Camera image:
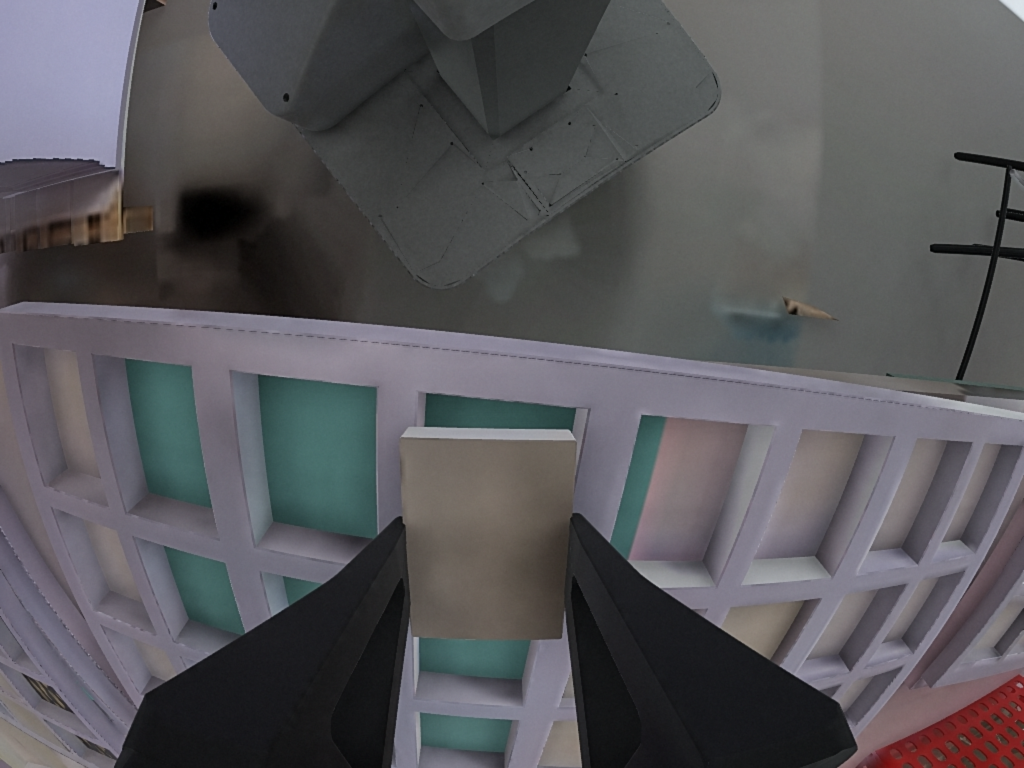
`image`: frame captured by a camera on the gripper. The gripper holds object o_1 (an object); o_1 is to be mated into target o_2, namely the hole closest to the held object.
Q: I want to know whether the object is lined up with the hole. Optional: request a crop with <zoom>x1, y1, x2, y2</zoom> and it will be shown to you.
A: <zoom>350, 320, 730, 700</zoom>
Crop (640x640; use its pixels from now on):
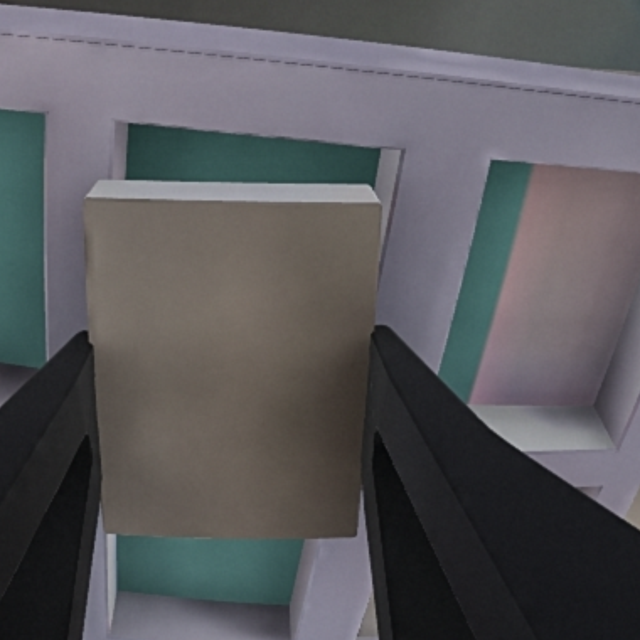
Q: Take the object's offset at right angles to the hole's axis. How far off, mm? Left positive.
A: 0.8 mm
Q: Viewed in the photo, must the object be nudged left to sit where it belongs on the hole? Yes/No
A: No
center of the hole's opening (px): (239, 306)
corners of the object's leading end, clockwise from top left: (96, 178), (371, 183), (349, 501), (112, 497)
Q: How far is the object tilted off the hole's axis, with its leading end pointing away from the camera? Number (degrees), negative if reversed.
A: +10
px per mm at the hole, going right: 6.6
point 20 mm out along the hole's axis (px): (235, 387)
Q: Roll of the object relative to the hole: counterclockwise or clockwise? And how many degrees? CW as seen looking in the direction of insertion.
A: counterclockwise, 5 degrees
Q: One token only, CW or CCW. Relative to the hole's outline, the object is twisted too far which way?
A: CCW
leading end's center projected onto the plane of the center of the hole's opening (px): (233, 320)
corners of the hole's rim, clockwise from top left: (113, 119), (403, 149), (341, 450), (104, 429)
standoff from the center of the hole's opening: 9.6 mm
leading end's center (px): (231, 357)
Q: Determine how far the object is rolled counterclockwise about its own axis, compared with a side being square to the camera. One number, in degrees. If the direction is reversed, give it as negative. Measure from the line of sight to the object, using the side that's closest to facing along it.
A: +1
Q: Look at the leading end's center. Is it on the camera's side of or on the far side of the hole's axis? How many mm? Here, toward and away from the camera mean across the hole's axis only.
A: far side, 2.7 mm
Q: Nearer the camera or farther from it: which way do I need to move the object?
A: Nearer the camera.
